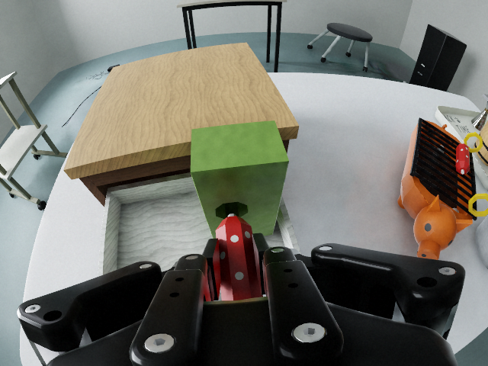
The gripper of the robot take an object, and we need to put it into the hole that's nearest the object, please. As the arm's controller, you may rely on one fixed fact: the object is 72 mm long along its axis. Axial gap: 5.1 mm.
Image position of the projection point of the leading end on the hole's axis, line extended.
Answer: [232, 217]
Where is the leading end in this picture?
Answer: [231, 215]
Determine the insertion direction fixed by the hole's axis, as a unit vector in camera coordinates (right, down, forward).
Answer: [-0.13, -0.80, 0.58]
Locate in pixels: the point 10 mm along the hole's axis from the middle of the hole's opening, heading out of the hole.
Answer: [233, 224]
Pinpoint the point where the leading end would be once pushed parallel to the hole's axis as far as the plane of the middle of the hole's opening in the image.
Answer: [231, 208]
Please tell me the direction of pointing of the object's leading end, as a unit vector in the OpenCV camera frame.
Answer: [-0.13, -0.77, 0.62]
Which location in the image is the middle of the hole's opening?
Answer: [231, 211]
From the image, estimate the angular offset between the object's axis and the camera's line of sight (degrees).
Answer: 59
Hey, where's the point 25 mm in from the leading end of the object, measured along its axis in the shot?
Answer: [236, 250]
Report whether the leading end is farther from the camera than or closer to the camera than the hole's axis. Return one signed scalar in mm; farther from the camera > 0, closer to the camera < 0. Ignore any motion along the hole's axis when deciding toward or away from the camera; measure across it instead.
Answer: -3
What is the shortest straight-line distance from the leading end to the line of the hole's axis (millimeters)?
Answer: 3
